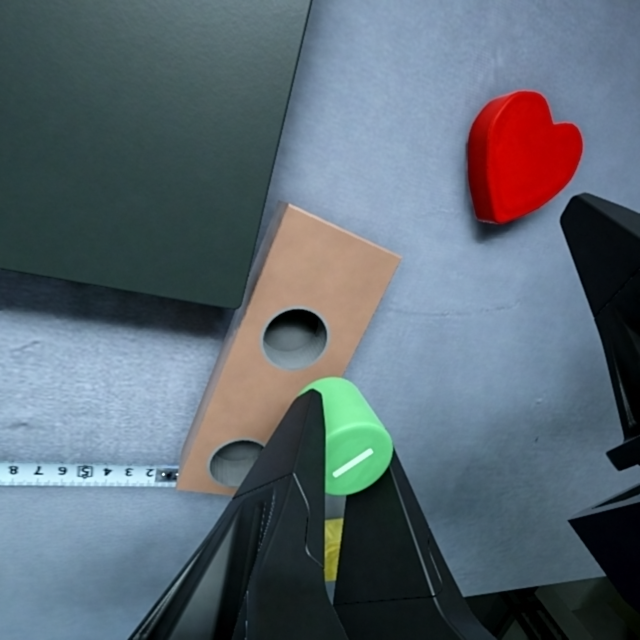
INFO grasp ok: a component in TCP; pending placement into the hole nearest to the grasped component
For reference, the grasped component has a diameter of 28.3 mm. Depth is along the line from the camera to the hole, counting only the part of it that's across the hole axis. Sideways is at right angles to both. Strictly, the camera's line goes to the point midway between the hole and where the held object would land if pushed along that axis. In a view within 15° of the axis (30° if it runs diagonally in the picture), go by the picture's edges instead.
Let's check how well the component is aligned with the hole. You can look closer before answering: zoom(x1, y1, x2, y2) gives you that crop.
zoom(170, 250, 450, 530)
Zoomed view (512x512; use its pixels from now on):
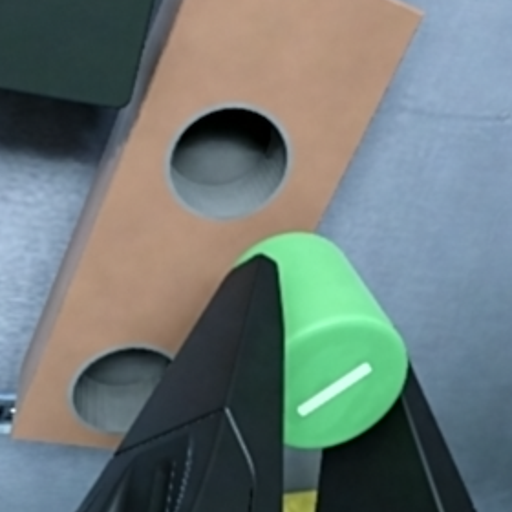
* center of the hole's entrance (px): (230, 163)
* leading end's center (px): (285, 289)
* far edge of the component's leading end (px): (306, 335)
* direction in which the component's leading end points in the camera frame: [-0.28, -0.36, 0.89]
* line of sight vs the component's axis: 40°
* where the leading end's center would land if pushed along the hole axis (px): (252, 216)
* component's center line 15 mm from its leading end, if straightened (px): (306, 337)
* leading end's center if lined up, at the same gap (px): (259, 228)
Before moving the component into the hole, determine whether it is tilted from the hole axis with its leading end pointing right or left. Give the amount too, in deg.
1° left
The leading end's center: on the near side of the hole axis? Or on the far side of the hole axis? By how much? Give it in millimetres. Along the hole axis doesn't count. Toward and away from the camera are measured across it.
16.4 mm to the far side
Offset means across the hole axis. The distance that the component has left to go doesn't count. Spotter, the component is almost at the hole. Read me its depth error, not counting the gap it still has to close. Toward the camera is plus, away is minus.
-16.4 mm
